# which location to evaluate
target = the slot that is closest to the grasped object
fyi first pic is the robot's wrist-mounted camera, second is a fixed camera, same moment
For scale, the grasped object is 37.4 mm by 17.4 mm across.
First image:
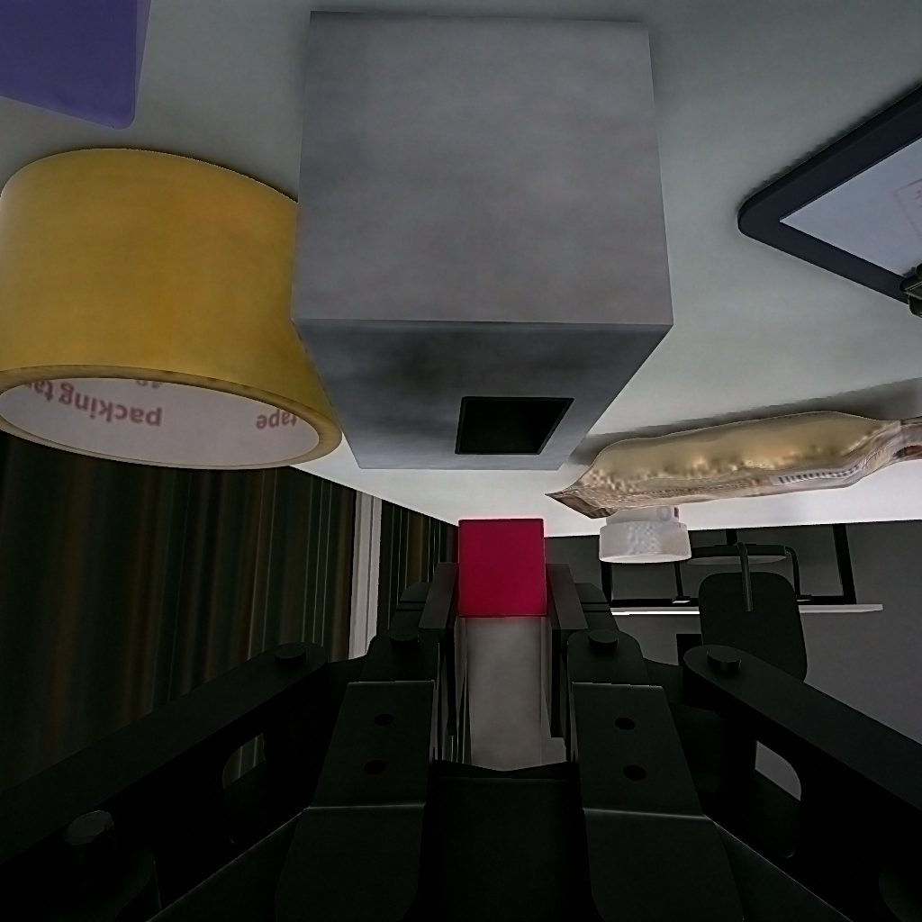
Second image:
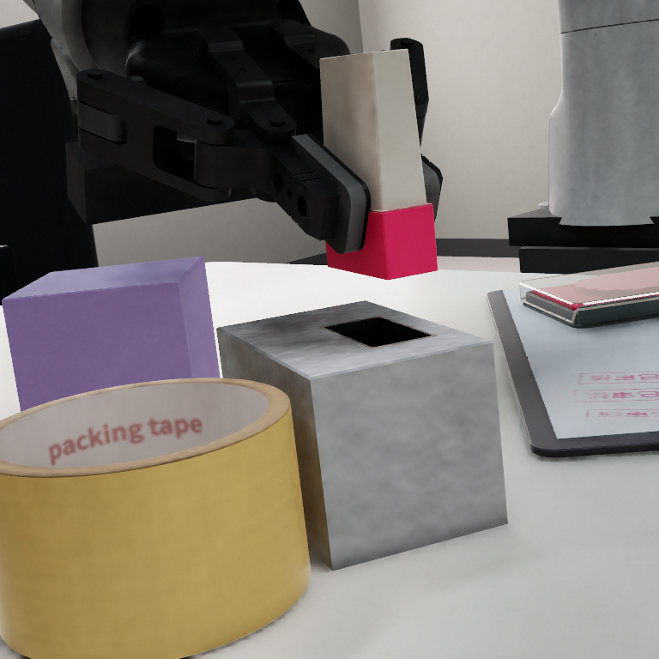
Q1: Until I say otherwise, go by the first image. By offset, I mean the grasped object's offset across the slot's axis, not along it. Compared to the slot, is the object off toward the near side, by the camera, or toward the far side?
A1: Toward the far side, 10 mm.

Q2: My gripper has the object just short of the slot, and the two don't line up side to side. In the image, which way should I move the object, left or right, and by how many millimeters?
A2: Right, 2 mm

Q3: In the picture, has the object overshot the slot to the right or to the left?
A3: It has overshot to the left.

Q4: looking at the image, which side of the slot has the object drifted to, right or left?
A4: left
